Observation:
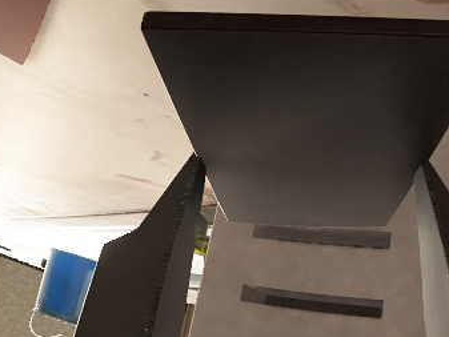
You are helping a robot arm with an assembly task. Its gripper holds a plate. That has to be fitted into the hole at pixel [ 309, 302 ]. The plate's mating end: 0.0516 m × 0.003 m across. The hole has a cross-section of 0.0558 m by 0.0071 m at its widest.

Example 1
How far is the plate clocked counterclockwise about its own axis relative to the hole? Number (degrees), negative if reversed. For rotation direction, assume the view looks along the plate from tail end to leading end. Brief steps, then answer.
Across its leading end, its midline runs from (227, 217) to (385, 222)
Matched to the hole, that would run from (229, 209) to (385, 231)
So it's rolled about 7° counterclockwise
Answer: 7

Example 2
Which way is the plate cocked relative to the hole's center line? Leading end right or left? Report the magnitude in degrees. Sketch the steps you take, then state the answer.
Leading end at (306, 221)
50 mm back along its center line: (310, 170)
If it were straight, that would be at (256, 166)
The difference has a component of 52.5 px right
At about 4.02 px/mm, that's 52.5 / 4.02 = 13.1 mm
Its tail end leans asin(13.1 / 50) = 15° that way, so its leading end points left
Answer: left, 15°

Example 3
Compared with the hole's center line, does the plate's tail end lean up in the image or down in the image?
down

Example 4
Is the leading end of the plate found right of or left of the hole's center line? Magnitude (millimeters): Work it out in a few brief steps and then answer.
Leading end at (306, 221), hole at (309, 302)
Gap along the axis ≈ 36.8 mm
Pushed straight in, it lands at (329, 246)
Its miss has a component of 22.0 px right
Scale that way ≈ 2.56 px/mm
Offset = 22.0 / 2.56 = 8.6 mm
Answer: right, 8.6 mm

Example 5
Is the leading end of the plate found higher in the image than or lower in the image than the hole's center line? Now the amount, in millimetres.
higher, 21.6 mm

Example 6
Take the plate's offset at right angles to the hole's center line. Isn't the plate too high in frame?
Yes

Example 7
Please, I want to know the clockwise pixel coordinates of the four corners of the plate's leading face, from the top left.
(228, 213), (385, 218), (385, 227), (227, 222)

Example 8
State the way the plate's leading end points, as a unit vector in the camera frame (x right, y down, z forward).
[0.03, 0.55, 0.83]
